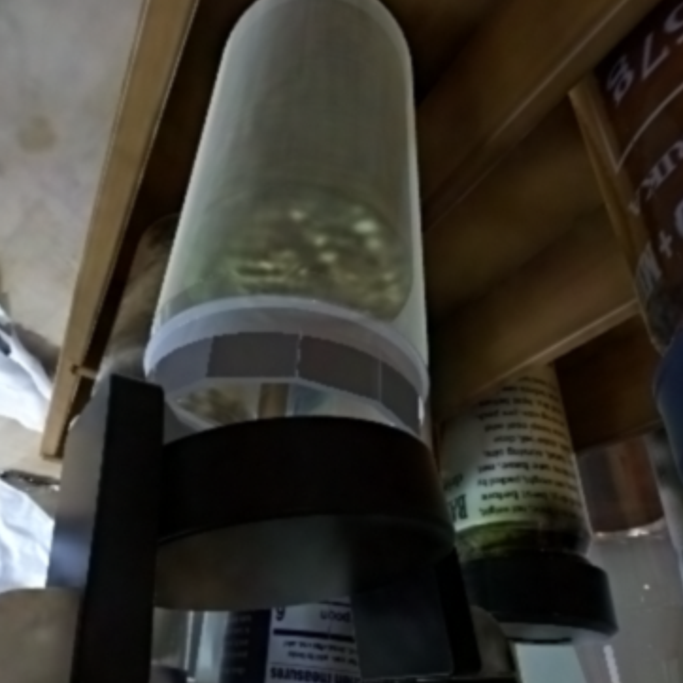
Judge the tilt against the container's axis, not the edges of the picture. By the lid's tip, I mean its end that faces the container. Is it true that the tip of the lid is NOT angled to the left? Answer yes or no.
no

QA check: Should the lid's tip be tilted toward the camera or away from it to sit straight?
The tip should be tilted 3° toward the camera.

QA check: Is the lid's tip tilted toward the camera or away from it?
The tip is tilted 3° away from the camera.

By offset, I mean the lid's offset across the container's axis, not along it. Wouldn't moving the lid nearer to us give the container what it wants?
Yes

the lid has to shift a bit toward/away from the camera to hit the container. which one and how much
toward, 3.6 mm
